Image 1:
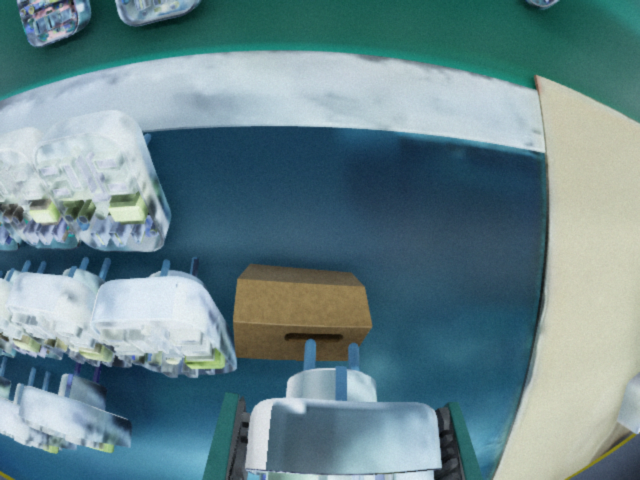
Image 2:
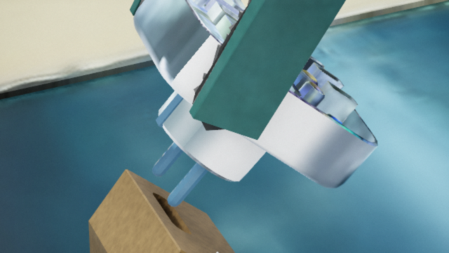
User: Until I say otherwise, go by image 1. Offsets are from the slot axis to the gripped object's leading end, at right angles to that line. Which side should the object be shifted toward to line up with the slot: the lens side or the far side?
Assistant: the far side
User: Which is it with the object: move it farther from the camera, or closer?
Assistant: Move it farther from the camera, 2.4 mm.
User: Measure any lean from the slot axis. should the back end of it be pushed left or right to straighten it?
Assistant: right
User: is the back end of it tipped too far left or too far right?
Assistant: left
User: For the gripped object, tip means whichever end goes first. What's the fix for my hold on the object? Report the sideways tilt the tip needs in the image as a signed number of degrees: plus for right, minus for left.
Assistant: -6°
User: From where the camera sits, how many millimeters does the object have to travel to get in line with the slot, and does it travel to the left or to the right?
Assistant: 7.9 mm, to the left
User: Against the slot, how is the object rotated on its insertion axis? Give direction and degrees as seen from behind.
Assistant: Anticlockwise 2°
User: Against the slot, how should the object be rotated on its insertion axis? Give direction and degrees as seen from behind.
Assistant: Clockwise 2°
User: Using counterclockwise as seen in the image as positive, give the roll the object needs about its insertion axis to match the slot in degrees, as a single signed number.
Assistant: -2
